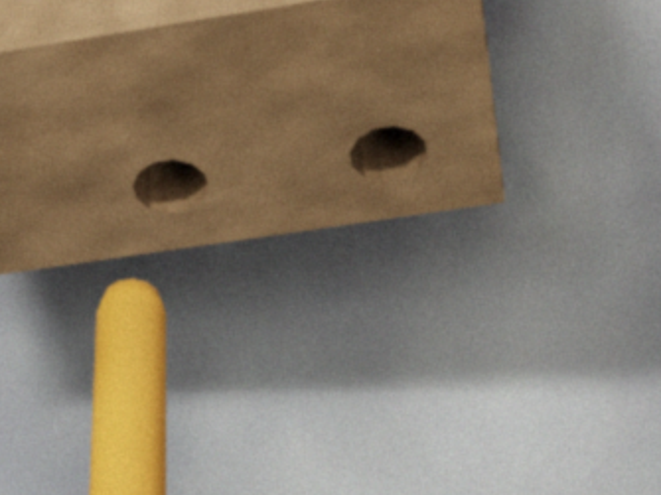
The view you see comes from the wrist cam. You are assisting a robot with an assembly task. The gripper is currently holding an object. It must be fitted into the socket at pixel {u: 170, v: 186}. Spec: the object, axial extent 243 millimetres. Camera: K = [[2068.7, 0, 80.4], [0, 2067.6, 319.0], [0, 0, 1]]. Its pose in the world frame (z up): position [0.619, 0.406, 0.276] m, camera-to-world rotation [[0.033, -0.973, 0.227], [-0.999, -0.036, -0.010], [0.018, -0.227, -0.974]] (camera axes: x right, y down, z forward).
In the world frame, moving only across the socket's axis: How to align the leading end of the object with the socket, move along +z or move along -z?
-z
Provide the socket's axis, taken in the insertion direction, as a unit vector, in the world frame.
[0.88, 0.00, -0.47]
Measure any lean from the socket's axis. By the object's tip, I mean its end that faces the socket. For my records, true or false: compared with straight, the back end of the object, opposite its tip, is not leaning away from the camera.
False
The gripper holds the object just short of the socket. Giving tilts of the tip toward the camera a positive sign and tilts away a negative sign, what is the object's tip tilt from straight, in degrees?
+1.5°
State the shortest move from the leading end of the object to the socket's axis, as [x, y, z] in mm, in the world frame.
[-4.0, -4.4, -7.6]
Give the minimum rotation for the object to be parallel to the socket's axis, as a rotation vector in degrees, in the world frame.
[0, 2, 0]
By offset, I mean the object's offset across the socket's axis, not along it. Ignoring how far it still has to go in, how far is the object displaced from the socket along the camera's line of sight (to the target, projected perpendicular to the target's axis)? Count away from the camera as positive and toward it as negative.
-9 mm
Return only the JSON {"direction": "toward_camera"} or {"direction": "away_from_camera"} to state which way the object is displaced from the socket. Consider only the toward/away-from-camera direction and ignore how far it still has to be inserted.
{"direction": "toward_camera"}
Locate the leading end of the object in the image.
(131, 296)
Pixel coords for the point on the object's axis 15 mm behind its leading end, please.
(129, 423)
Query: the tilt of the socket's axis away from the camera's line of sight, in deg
45.3
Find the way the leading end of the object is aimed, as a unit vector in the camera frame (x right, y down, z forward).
[0.03, -0.77, 0.64]
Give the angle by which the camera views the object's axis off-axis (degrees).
49.8
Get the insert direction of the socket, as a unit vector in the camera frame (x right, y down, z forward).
[0.02, -0.75, 0.66]
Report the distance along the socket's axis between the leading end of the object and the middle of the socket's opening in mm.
23 mm
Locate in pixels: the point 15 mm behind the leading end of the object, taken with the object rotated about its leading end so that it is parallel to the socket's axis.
(131, 420)
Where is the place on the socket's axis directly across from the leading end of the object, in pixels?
(172, 356)
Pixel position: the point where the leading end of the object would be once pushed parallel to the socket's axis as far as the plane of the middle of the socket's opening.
(132, 126)
